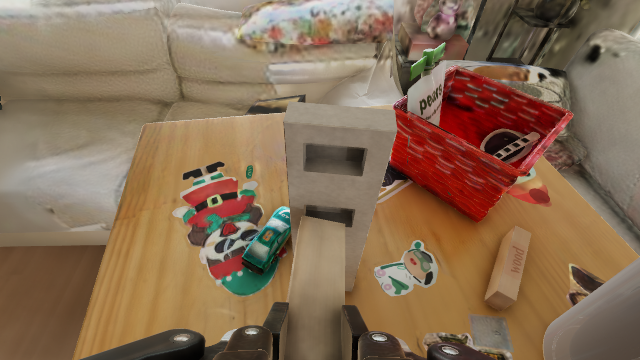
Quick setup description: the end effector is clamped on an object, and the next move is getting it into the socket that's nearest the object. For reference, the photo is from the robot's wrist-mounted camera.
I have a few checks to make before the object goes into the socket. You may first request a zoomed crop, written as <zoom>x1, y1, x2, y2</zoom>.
<zoom>240, 120, 480, 360</zoom>
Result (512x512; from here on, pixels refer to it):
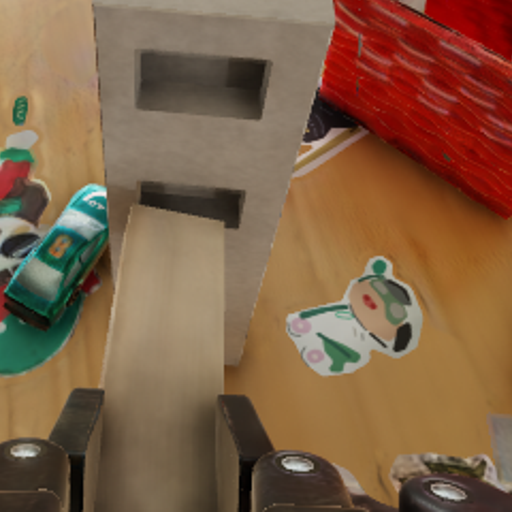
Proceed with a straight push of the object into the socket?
Not yet. Tilt the object's back end 9 degrees to the far side, pivoting on its leading end. Roll it 9 degrees counterclockwise, as seen from its back end. Move the object 4 mm right. Then slide it straight in.
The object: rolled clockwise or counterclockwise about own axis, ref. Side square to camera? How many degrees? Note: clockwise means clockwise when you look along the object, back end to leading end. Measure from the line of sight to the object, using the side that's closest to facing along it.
Clockwise, 9 degrees
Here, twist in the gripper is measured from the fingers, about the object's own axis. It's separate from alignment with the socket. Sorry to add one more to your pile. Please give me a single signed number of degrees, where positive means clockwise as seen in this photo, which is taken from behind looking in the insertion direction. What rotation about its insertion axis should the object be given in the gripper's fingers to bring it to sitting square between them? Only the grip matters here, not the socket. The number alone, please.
-9
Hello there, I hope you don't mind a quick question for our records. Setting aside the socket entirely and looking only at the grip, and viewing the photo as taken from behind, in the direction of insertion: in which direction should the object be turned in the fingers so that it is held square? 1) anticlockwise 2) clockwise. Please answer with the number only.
1
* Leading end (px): (173, 229)
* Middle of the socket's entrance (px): (189, 205)
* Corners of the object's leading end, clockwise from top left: (132, 202), (225, 220), (211, 255), (123, 237)
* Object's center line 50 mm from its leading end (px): (157, 406)
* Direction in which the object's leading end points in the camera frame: [0.07, -0.63, 0.77]
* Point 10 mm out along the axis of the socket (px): (186, 236)
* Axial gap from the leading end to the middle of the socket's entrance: 8 mm
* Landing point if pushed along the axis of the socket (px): (176, 204)
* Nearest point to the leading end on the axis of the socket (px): (186, 231)
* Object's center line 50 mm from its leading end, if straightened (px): (152, 421)
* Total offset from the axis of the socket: 4 mm
